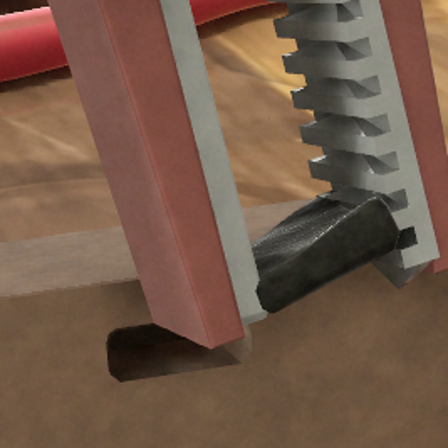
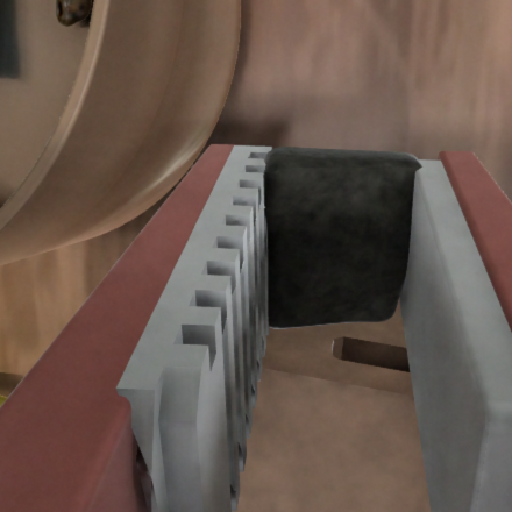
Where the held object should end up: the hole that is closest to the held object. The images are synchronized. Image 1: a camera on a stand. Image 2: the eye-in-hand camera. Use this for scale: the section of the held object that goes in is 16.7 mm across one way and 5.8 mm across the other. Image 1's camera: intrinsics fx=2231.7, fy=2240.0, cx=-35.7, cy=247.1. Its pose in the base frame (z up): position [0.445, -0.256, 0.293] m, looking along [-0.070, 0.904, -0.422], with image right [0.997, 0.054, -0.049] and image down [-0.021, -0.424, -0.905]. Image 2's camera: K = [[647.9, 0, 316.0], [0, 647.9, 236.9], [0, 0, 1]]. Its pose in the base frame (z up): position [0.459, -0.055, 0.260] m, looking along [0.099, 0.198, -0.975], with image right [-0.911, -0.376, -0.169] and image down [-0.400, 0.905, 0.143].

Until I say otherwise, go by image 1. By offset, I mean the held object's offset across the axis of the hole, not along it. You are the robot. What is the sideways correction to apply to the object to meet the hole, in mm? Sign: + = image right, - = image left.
-7 mm
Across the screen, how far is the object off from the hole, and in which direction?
7 mm to the right
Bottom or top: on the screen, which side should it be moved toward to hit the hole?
bottom
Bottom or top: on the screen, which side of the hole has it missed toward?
top
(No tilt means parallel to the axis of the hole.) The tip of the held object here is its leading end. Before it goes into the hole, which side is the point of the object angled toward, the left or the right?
It's angled toward the right.
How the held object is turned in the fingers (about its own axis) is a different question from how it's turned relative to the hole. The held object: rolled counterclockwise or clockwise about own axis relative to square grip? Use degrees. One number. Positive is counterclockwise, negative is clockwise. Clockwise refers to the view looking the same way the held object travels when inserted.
11
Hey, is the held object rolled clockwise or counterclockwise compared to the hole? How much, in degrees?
20° counterclockwise
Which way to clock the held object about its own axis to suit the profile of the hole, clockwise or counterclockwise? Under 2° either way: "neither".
clockwise
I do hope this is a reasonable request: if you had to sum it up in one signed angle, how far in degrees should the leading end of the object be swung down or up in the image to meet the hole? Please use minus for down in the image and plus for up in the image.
+10°
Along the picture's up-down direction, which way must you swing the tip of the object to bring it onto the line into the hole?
Upward
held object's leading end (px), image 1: (269, 252)
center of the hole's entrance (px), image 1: (179, 346)
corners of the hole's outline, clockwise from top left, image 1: (104, 330), (249, 308), (253, 362), (109, 384)
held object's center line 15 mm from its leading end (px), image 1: (308, 257)
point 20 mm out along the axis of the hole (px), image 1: (231, 394)
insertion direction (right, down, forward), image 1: [-0.19, -0.21, 0.96]
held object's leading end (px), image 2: (328, 319)
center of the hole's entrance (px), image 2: (392, 356)
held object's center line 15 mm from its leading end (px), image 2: (342, 209)
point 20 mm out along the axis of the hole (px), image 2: (414, 223)
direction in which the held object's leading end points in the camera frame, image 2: [-0.09, 0.85, 0.53]
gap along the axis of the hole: 11 mm
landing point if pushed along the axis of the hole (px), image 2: (319, 396)
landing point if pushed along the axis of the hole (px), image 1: (239, 231)
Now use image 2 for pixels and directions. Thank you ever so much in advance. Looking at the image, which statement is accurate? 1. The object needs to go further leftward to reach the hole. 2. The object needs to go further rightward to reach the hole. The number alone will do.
2
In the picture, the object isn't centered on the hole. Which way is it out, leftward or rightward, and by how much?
Leftward, 9 mm
